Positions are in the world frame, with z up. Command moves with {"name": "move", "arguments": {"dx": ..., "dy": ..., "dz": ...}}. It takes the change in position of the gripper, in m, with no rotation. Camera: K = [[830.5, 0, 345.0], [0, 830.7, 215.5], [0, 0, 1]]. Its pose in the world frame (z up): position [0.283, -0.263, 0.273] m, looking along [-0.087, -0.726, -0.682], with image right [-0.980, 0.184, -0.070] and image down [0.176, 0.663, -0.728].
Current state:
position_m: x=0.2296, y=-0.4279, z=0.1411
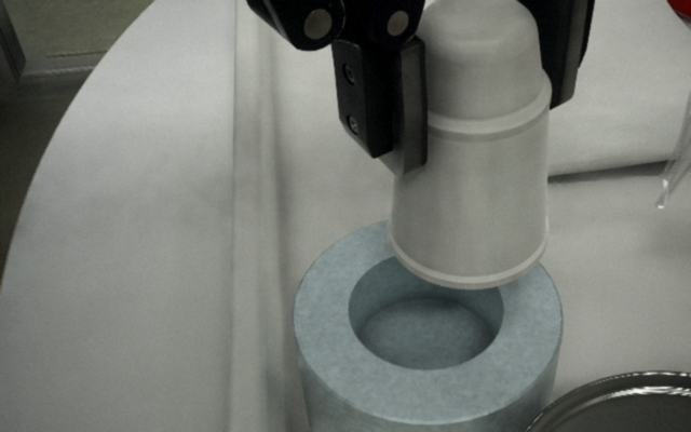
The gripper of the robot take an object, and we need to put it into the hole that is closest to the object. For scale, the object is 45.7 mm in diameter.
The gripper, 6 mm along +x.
{"name": "move", "arguments": {"dx": 0.0060, "dy": 0.0000, "dz": 0.0000}}

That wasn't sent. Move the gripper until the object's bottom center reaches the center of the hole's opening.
{"name": "move", "arguments": {"dx": 0.0135, "dy": 0.0043, "dz": -0.0247}}
